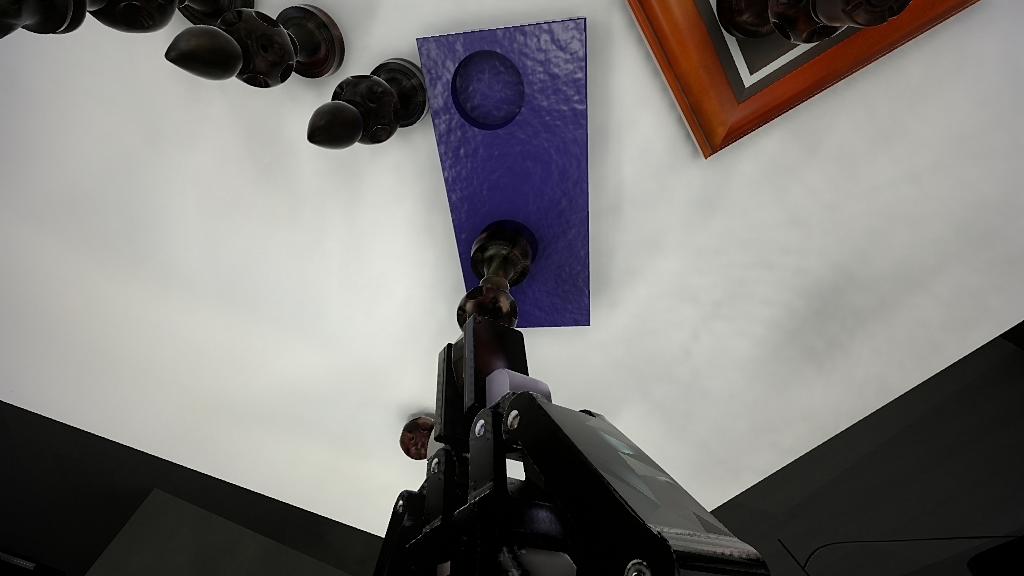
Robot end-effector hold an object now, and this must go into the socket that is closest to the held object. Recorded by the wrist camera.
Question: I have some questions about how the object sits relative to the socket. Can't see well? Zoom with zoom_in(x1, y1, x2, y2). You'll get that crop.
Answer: zoom_in(420, 190, 580, 350)
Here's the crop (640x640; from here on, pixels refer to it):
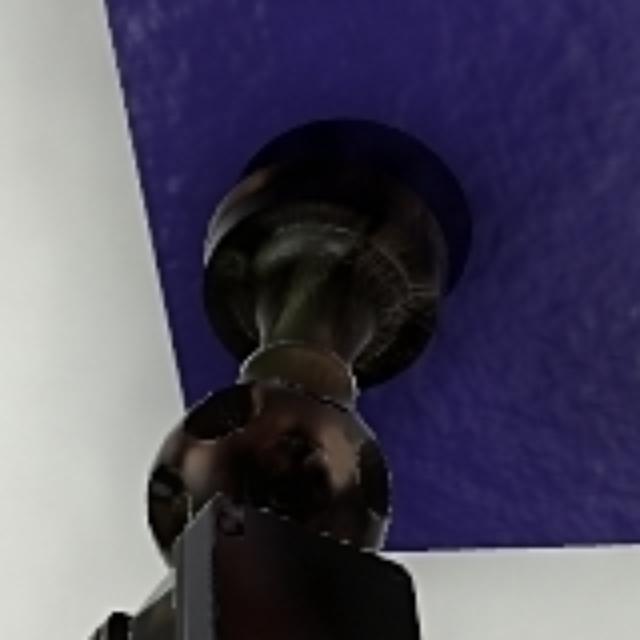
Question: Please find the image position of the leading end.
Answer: (328, 257)
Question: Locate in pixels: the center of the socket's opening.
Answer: (349, 230)
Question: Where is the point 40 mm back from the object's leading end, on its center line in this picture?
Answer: (285, 470)
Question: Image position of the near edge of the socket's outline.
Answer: (373, 121)
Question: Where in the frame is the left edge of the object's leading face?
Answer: (208, 232)
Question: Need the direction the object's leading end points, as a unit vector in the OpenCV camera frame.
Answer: [0.09, -0.62, 0.78]
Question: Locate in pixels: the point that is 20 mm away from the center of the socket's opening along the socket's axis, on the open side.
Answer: (333, 310)
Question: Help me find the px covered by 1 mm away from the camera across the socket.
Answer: 6.9
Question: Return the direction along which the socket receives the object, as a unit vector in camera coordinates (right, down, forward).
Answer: [0.09, -0.55, 0.83]
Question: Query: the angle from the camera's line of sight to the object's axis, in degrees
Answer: 35°
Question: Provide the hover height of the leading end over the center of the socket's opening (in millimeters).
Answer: 8.1 mm
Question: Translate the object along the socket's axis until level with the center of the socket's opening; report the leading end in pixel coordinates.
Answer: (335, 226)
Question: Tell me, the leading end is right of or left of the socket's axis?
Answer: left
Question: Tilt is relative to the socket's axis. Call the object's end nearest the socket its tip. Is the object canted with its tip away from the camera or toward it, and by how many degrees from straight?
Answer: Tip toward the camera, 5°
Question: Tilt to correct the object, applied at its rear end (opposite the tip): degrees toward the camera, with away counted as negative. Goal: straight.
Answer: 5°
